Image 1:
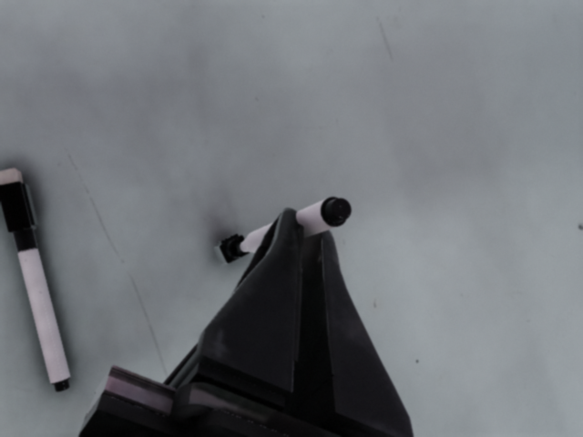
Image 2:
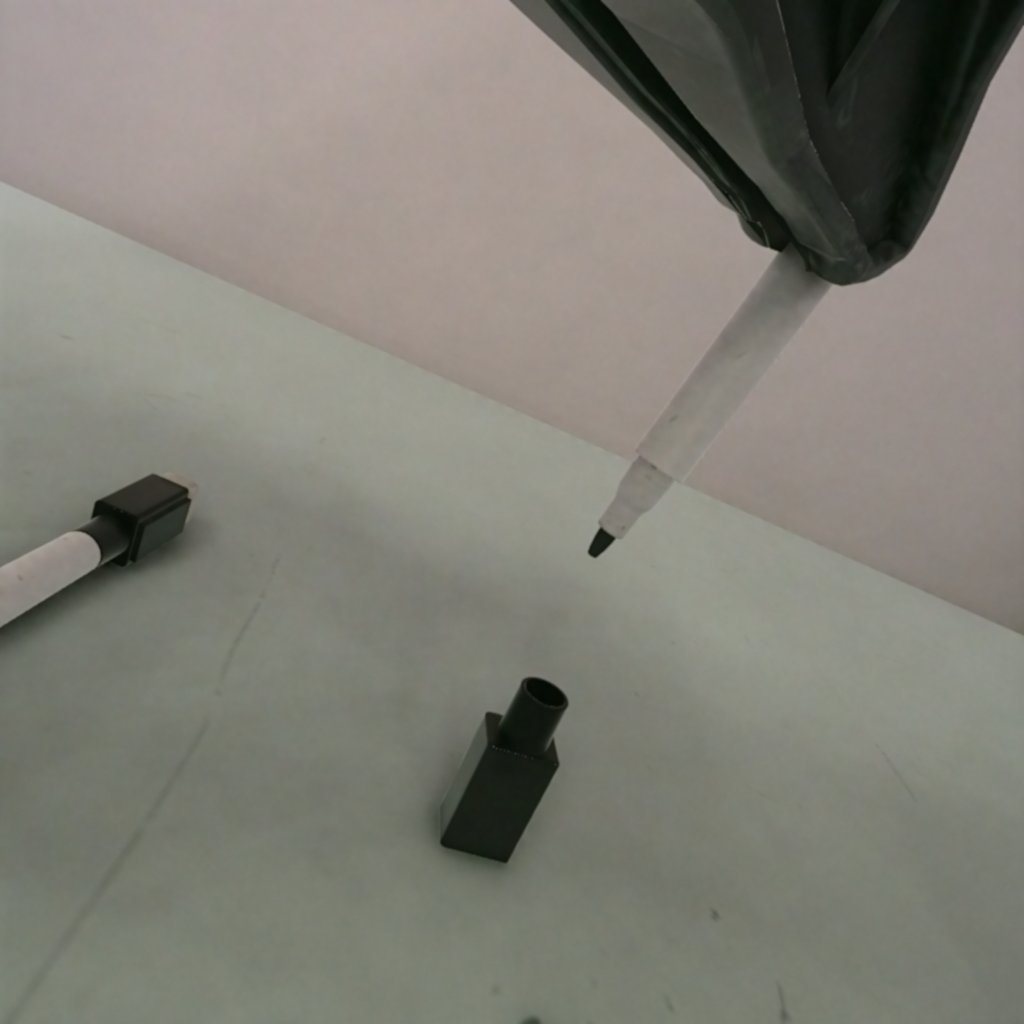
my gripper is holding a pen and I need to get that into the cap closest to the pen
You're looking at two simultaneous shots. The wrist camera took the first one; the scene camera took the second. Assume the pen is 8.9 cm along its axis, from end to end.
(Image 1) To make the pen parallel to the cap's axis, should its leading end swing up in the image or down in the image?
up
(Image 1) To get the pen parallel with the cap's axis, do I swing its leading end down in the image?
no
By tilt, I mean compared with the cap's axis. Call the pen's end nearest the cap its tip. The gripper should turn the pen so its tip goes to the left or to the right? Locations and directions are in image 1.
So the tip goes to the right.
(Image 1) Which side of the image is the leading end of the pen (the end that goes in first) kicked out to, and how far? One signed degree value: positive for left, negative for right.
9°
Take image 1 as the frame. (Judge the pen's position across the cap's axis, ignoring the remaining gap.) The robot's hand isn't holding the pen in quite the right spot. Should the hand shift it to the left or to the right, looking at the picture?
It should shift it to the right.
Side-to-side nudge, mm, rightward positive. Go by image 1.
3.2 mm
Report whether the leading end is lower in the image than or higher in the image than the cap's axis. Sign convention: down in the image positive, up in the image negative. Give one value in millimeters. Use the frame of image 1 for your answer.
1.6
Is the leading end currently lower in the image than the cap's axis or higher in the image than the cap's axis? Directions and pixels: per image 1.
lower
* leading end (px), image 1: (241, 248)
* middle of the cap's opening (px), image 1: (238, 248)
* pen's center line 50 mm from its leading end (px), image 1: (287, 230)
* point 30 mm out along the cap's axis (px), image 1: (249, 244)
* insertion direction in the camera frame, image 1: [-0.27, 0.11, 0.96]
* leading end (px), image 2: (591, 555)
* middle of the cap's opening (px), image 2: (545, 692)
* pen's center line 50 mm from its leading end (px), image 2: (789, 289)
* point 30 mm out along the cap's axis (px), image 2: (620, 544)
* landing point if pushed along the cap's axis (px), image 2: (526, 686)
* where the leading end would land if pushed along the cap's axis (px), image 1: (231, 251)
